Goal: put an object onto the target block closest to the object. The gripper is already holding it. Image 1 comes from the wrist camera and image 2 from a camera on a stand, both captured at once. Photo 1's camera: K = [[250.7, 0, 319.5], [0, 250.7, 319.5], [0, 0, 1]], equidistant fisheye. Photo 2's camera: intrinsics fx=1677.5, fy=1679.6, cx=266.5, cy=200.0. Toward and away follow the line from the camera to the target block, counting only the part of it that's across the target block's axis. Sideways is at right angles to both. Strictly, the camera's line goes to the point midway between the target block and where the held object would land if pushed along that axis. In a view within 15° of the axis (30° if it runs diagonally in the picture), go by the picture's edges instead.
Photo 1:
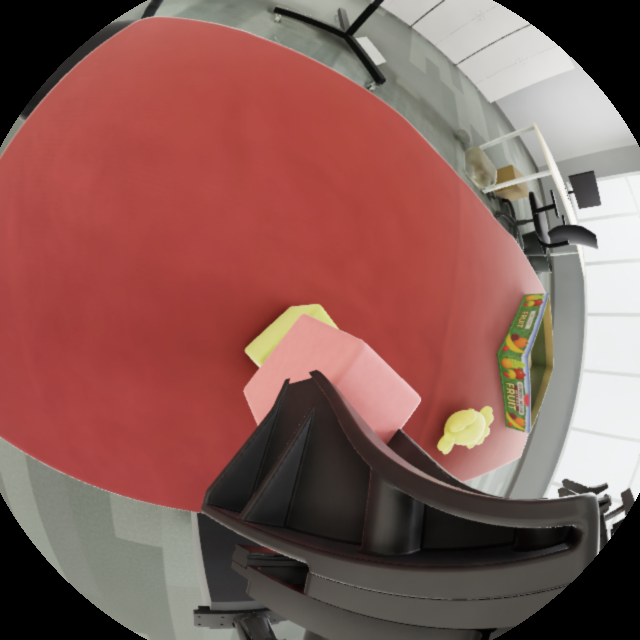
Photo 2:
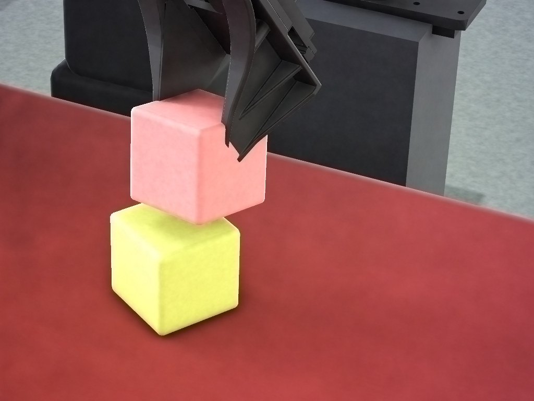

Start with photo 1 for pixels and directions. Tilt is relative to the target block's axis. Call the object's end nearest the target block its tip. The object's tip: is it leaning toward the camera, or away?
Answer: toward

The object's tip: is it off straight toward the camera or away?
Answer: Toward, by 6°.

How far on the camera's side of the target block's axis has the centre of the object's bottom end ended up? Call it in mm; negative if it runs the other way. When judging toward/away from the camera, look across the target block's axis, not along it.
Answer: 9.5

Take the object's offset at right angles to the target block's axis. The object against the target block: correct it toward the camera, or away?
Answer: away

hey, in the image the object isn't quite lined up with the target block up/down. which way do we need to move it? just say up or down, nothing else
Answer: up

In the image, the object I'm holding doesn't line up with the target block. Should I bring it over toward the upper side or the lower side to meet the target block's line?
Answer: upper

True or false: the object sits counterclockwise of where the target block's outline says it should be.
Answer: True.

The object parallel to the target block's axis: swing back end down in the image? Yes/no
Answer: no
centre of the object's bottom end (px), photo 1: x=306, y=375
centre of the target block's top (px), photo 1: x=317, y=362
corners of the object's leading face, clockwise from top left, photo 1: x=301, y=311, x=360, y=362, x=310, y=426, x=241, y=389
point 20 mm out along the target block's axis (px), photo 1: x=330, y=367
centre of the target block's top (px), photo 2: x=174, y=221
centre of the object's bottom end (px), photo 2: x=197, y=201
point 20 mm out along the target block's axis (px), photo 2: x=174, y=194
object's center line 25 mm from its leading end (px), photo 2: x=198, y=163
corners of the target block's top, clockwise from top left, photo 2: x=109, y=212, x=187, y=186, x=240, y=229, x=160, y=258
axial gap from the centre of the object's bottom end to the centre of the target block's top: 12.3 mm
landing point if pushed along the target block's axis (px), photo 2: x=197, y=217
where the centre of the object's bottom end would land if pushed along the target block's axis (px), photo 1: x=299, y=372

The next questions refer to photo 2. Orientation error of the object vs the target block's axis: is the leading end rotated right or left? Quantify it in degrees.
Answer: 1° left
